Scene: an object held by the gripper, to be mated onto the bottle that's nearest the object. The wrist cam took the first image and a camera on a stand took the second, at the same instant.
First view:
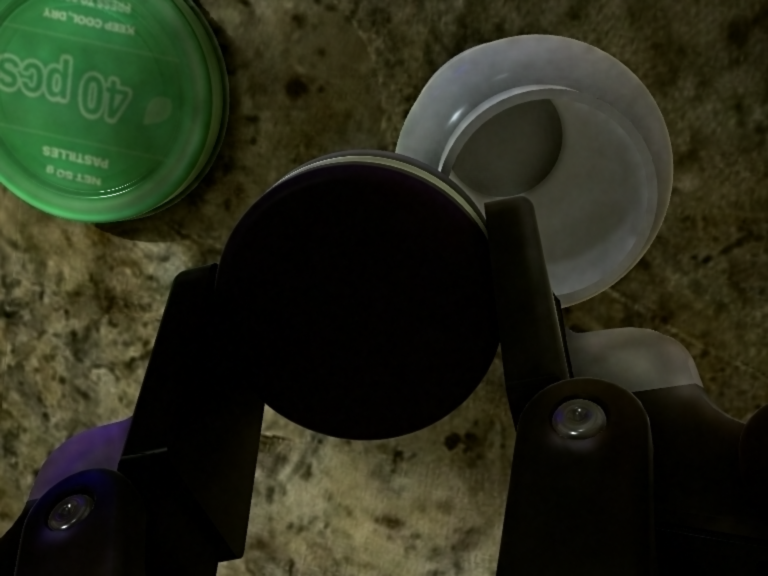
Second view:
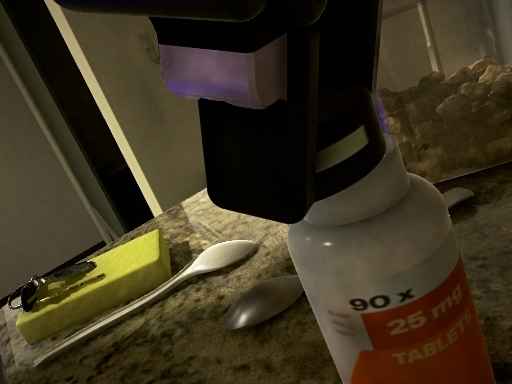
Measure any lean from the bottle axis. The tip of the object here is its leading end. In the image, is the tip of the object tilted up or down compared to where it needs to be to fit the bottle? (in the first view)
up
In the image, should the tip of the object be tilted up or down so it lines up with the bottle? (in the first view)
down
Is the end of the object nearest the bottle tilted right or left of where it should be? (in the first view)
right
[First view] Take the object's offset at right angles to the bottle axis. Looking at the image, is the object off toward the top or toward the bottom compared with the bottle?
It's off toward the bottom of the image.
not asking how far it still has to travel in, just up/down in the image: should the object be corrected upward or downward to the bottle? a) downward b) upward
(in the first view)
b
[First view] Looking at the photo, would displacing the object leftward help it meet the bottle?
No
